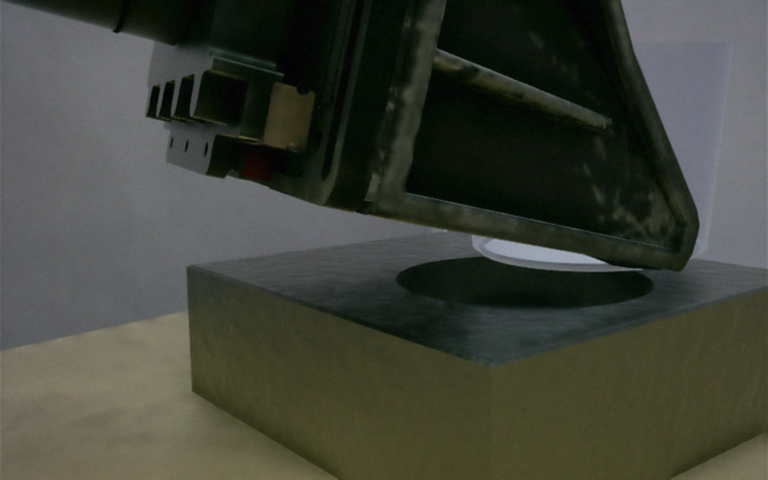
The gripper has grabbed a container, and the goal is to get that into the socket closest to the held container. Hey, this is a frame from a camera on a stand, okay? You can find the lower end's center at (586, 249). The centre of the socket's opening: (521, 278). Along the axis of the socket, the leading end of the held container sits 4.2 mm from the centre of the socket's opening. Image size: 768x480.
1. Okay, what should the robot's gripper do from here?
Shift the container 14 mm left and 16 mm towards the camera. Then push it straight in.
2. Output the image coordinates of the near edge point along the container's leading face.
(590, 273)
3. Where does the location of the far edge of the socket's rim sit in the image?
(526, 256)
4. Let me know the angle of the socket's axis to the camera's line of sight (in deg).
78°
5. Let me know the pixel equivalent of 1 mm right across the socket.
4.6
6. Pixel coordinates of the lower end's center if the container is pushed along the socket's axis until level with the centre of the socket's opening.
(585, 266)
